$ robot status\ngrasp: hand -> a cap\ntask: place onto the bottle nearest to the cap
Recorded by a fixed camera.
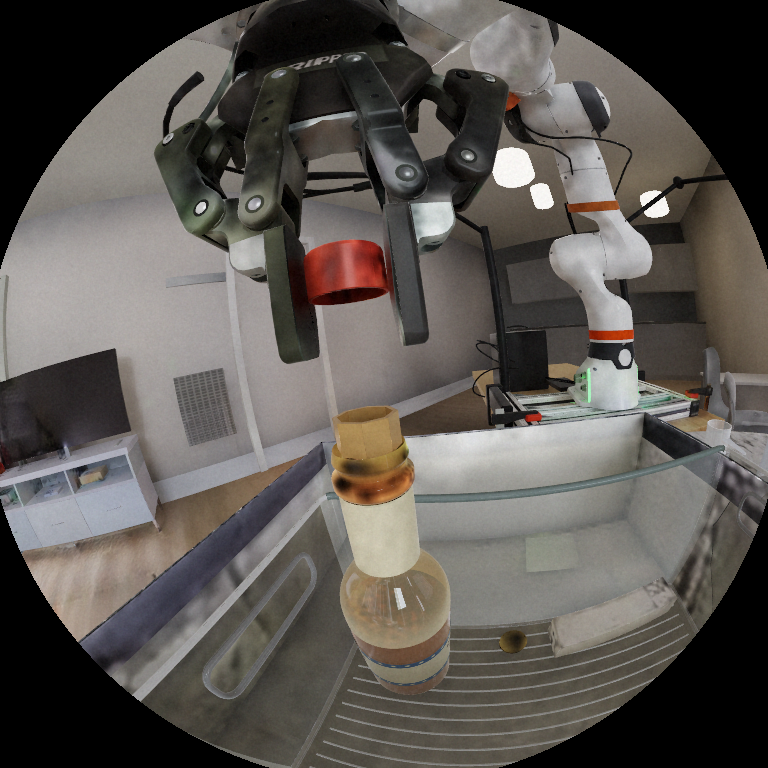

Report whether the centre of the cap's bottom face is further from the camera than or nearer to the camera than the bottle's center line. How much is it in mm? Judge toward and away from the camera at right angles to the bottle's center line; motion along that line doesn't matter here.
Further, 4 mm
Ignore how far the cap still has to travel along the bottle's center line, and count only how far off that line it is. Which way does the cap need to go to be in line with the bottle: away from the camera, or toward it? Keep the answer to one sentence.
It needs to go toward the camera.
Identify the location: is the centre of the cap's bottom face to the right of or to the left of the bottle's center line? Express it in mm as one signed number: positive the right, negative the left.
0
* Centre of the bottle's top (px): (364, 414)
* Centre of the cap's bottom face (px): (348, 296)
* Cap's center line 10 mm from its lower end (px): (344, 265)
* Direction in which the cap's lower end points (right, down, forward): [0.13, 0.98, 0.15]
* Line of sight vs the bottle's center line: 75.6°
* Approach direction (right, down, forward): [0.14, 0.98, 0.15]
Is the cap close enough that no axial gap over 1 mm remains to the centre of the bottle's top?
No
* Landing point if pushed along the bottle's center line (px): (365, 410)
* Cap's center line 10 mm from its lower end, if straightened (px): (344, 265)
